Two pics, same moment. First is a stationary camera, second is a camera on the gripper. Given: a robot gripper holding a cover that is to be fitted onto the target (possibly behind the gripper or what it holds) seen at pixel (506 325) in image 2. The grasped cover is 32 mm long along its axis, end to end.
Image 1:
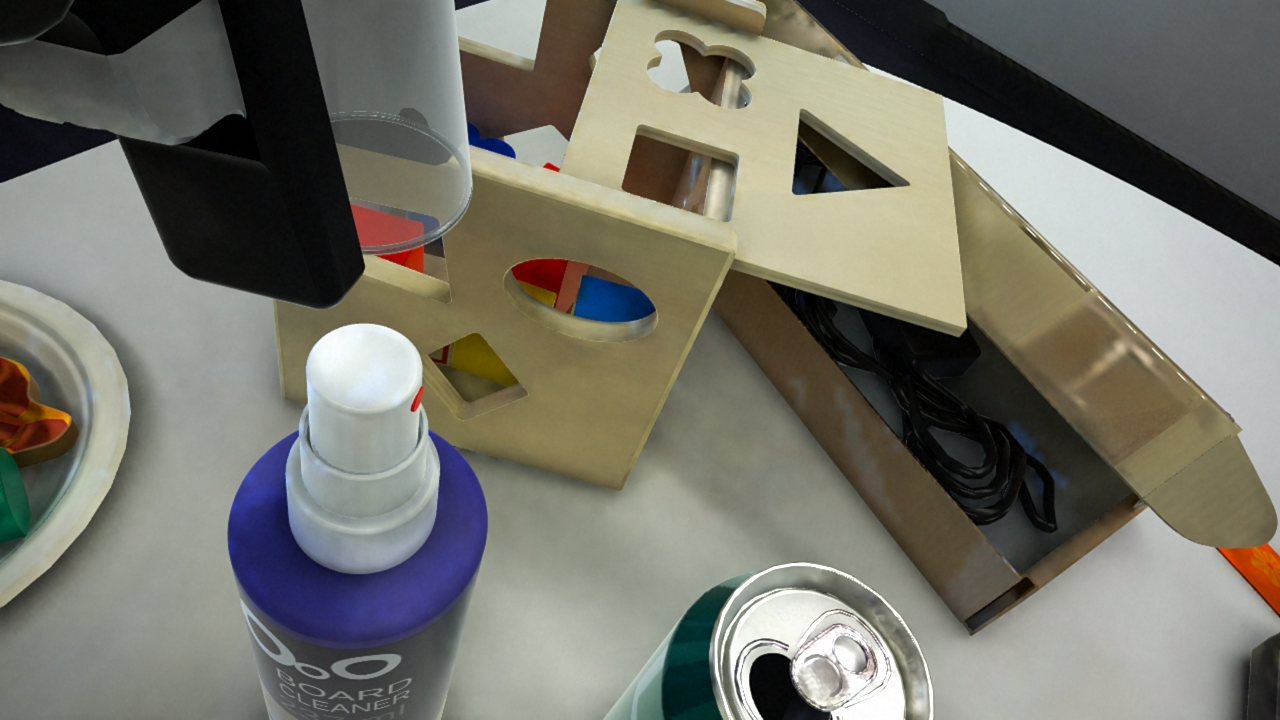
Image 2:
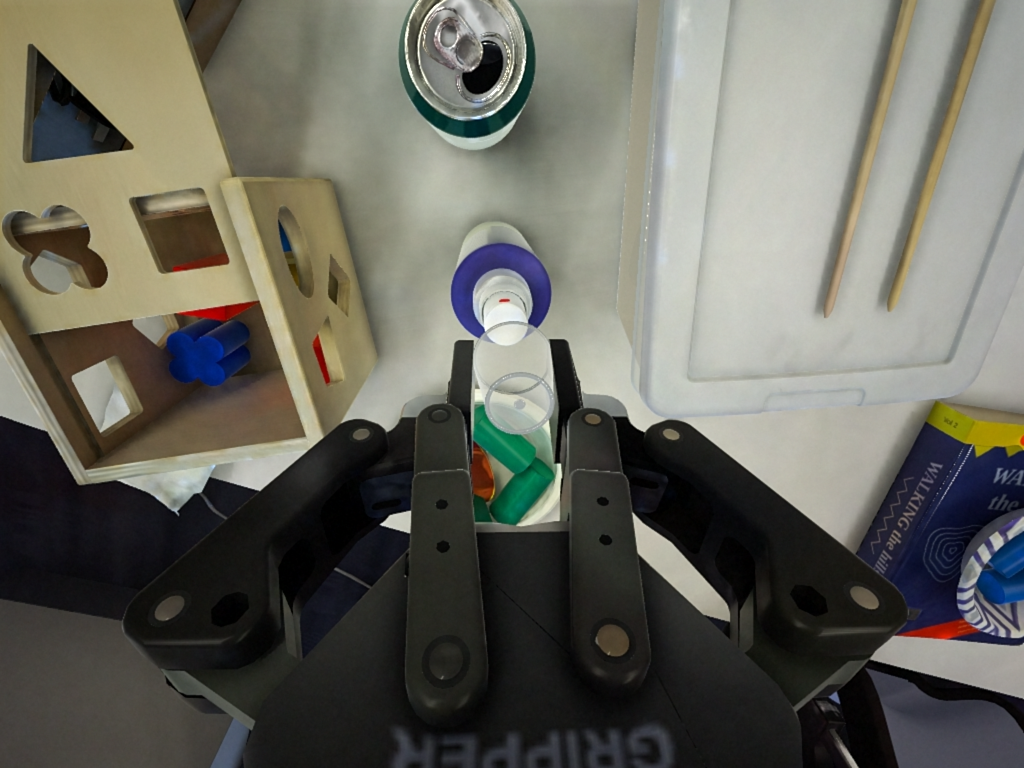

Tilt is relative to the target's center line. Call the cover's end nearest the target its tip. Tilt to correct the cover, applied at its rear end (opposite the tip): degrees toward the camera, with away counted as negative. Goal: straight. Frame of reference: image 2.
3.6°
